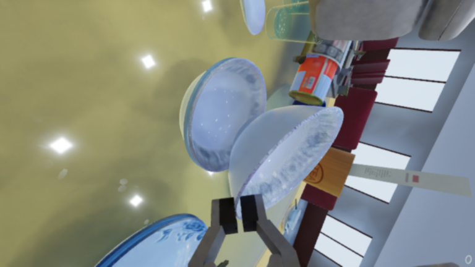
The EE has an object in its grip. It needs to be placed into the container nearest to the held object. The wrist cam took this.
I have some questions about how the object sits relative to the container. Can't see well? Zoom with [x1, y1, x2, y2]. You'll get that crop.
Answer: [130, 0, 350, 220]
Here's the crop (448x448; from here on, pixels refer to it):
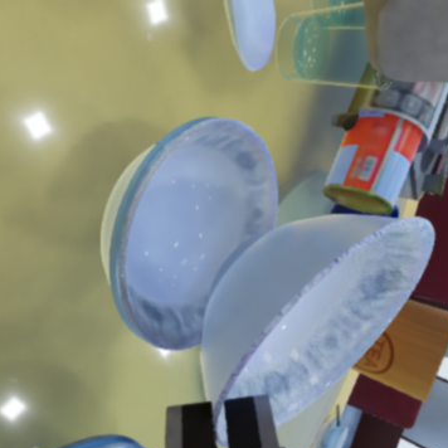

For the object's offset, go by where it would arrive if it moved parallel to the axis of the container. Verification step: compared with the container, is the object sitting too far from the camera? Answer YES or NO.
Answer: YES

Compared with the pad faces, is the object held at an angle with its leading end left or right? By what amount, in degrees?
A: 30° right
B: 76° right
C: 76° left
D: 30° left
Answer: D

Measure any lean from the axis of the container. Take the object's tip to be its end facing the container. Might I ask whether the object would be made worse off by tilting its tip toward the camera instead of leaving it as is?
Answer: No

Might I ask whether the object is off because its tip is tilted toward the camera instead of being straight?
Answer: No
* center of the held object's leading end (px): (253, 274)
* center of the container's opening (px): (217, 243)
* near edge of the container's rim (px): (135, 211)
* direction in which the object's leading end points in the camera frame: [-0.58, -0.59, 0.56]
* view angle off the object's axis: 60°
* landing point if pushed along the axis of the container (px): (214, 260)
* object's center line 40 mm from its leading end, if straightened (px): (336, 305)
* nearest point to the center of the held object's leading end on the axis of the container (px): (256, 256)
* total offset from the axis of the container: 9 mm
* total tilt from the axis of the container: 20°
